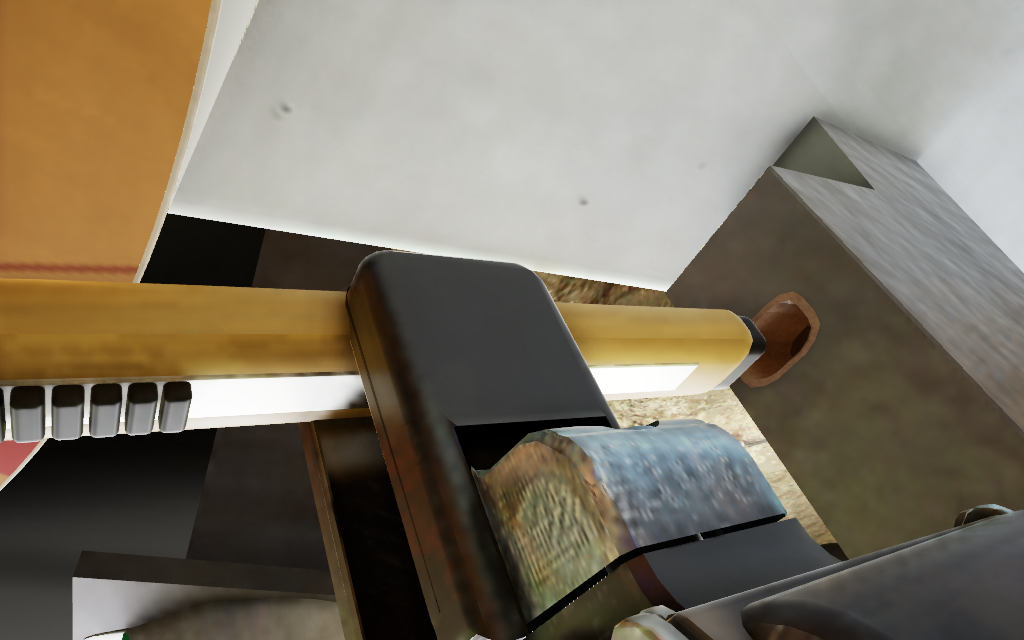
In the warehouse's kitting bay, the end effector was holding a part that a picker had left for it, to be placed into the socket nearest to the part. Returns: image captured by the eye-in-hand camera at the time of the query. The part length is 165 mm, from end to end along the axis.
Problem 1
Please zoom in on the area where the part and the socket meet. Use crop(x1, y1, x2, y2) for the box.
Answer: crop(560, 100, 930, 470)
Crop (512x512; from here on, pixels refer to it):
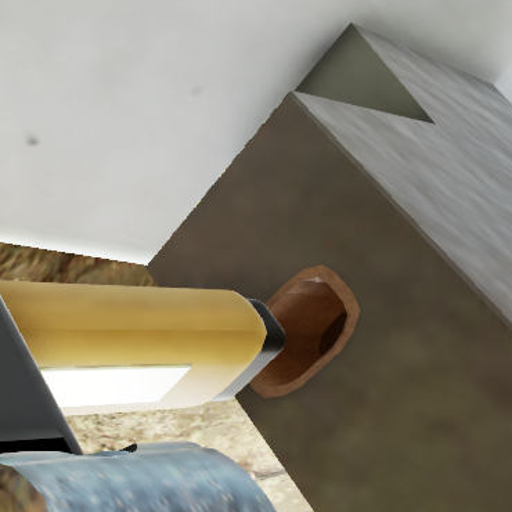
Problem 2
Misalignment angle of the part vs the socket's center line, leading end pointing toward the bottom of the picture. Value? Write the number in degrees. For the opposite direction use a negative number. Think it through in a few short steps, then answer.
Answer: Leading end at (247, 350)
20 mm back along its center line: (122, 351)
If it were straight, that would be at (124, 353)
The difference has a component of 1.8 px toward the top of the picture
At about 9.75 px/mm, that's 1.8 / 9.75 = 0.2 mm
Its back end leans asin(0.2 / 20) = 1° that way, so its leading end points toward the bottom of the picture
Answer: 1
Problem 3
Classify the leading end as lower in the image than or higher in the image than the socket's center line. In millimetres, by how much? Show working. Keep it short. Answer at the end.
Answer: Leading end at (247, 350), socket at (293, 334)
Gap along the axis ≈ 15.7 mm
Pushed straight in, it lands at (326, 347)
Its miss has a component of 14.5 px toward the bottom of the picture
Scale that way ≈ 7.91 px/mm
Offset = 14.5 / 7.91 = 1.8 mm
Answer: lower, 1.8 mm
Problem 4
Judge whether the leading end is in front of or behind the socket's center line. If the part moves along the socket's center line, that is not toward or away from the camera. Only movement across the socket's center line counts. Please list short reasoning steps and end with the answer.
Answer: Leading end at (247, 350), socket at (293, 334)
Gap along the axis ≈ 15.7 mm
Pushed straight in, it lands at (326, 347)
Its miss has a component of 33.0 px toward the viewer
Scale that way ≈ 7.13 px/mm
Offset = 33.0 / 7.13 = 4.6 mm
Answer: in front
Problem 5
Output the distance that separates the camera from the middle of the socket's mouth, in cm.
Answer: 12.8 cm
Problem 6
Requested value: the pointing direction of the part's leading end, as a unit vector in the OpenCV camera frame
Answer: [0.83, 0.02, 0.55]
